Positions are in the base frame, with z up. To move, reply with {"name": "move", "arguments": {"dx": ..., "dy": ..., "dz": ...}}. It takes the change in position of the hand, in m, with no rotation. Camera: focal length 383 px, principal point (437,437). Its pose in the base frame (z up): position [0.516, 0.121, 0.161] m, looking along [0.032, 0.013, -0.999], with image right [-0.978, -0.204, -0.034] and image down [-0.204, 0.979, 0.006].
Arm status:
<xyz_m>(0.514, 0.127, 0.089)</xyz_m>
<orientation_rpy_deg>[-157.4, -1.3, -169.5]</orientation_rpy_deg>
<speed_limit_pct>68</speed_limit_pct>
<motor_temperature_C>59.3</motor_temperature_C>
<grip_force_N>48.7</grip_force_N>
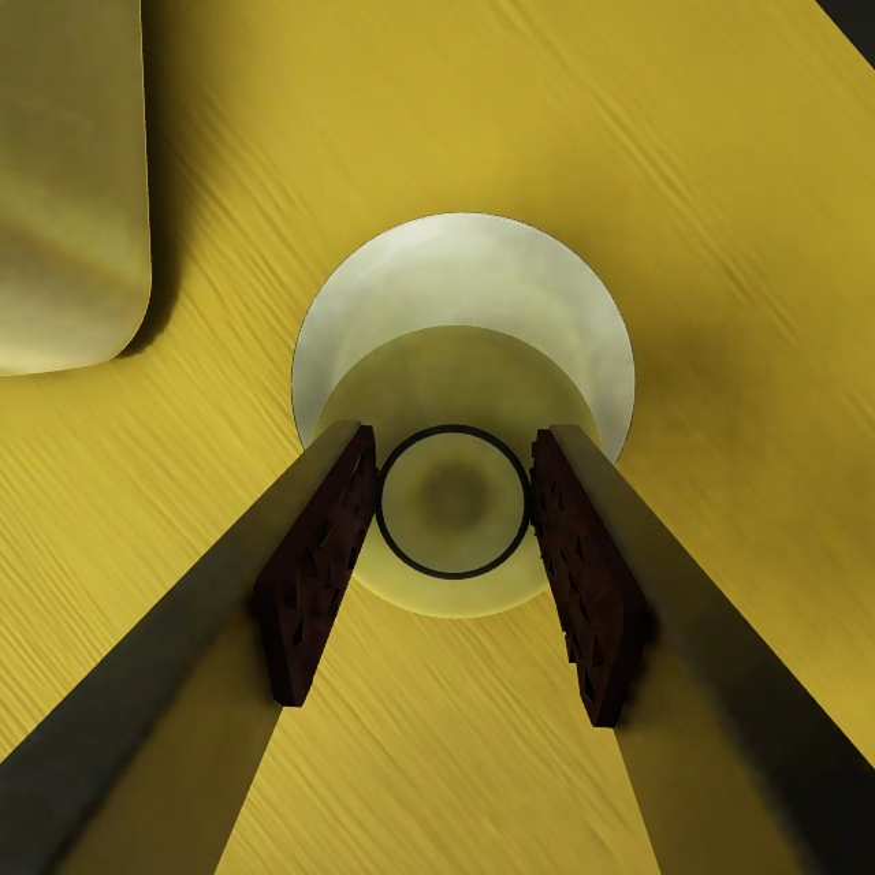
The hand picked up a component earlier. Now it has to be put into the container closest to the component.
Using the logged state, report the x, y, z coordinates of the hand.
(0.514, 0.127, 0.089)
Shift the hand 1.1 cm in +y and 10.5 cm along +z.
{"name": "move", "arguments": {"dx": 0.000, "dy": 0.011, "dz": 0.105}}
